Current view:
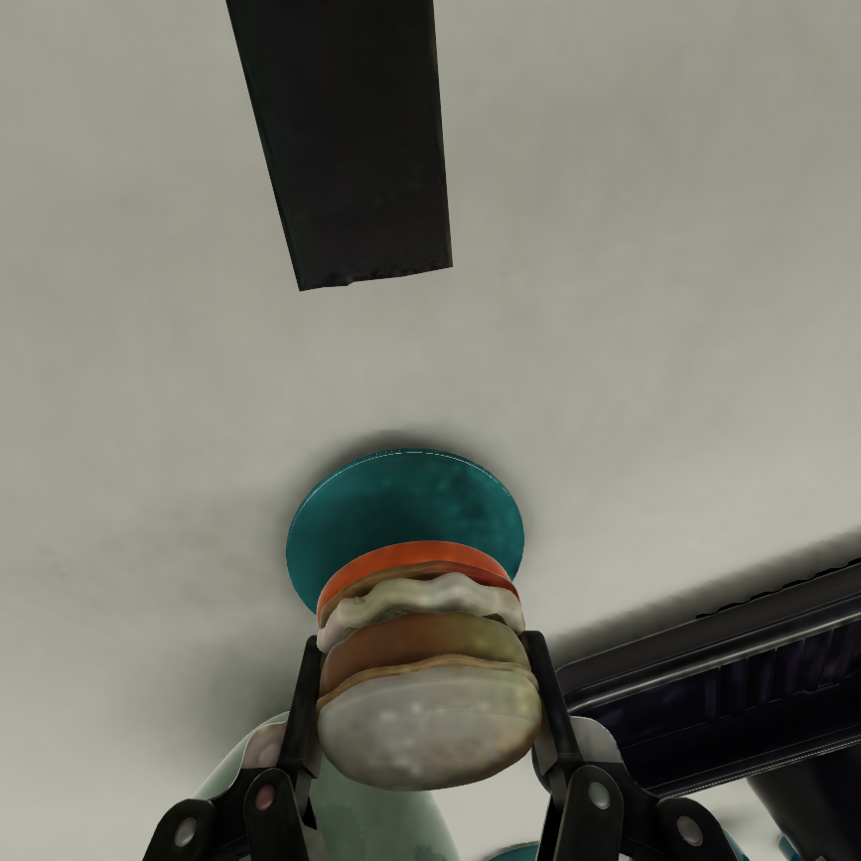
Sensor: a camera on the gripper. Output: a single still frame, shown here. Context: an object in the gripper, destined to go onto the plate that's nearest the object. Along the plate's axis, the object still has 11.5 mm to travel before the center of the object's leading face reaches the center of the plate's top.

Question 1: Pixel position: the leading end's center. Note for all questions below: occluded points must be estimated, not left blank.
x=414, y=597
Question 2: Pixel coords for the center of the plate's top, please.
x=408, y=561
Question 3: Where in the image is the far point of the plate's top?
x=419, y=643
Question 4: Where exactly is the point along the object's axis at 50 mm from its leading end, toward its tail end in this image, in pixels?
x=433, y=745
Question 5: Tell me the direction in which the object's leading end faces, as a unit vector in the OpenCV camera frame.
[-0.10, -0.65, 0.75]
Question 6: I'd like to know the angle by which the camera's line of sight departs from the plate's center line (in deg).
39 degrees
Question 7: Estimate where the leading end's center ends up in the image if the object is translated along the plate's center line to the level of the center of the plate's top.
x=412, y=579
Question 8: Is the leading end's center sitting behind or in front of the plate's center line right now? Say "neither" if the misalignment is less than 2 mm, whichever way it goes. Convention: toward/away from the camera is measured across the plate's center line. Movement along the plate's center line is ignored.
behind
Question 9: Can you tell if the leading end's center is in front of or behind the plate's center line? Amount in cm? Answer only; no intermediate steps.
behind, 1.0 cm
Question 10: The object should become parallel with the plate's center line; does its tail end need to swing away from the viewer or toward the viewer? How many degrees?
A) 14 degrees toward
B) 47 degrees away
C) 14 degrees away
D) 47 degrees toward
A
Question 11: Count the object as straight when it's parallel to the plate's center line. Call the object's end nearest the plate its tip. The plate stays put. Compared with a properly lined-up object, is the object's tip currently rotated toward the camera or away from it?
The tip is rotated 14° toward the camera.
